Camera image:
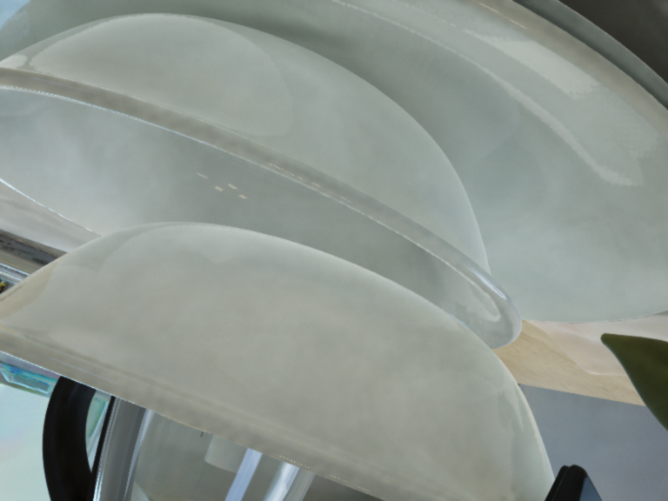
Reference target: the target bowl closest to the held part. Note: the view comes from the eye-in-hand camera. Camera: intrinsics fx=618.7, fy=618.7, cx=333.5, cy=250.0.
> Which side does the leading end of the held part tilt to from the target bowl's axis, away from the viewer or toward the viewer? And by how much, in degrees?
Away, 4°
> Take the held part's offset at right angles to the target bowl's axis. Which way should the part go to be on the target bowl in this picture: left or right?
left
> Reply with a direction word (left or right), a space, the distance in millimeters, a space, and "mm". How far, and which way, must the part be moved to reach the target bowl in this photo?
left 24.0 mm
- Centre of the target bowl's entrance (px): (229, 251)
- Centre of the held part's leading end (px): (319, 300)
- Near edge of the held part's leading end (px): (355, 255)
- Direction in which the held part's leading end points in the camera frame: [0.34, -0.88, 0.32]
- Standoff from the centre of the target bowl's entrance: 3.9 mm
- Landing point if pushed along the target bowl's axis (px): (324, 285)
